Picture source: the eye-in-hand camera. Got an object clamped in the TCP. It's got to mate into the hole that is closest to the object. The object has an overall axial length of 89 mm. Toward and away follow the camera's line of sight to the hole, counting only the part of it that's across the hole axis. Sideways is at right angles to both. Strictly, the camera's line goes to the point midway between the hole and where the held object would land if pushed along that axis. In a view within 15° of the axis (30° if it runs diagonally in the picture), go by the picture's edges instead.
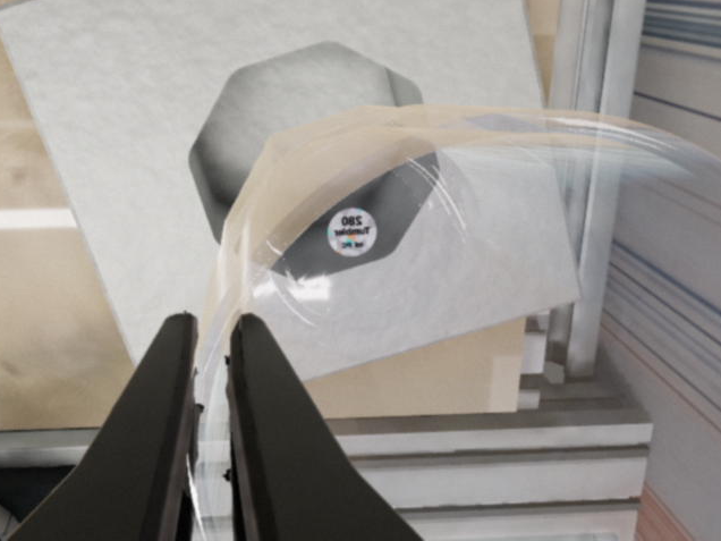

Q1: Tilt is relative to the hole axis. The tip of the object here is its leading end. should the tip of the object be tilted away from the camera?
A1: no
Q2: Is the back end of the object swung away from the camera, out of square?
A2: No
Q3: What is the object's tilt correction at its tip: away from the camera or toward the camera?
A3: The tip needs 6° toward the camera.
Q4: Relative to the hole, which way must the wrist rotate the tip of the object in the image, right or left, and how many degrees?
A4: Right, 4 degrees
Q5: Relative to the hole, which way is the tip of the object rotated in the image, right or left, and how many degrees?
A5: Left, 4 degrees
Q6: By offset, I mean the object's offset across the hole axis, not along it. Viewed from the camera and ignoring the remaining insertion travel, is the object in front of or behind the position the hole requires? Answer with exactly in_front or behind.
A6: behind
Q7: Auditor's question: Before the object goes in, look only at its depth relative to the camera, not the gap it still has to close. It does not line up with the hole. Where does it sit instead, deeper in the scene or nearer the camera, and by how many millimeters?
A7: Deeper in the scene, 7 mm
